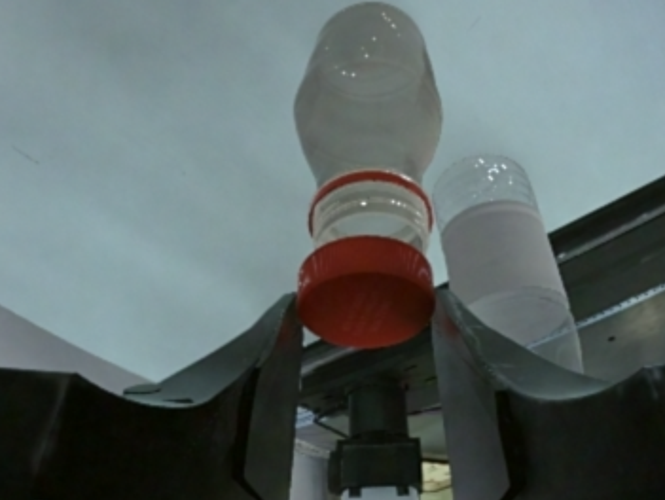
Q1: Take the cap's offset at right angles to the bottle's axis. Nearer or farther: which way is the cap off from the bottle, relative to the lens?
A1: Farther

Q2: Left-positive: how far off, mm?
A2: 2 mm
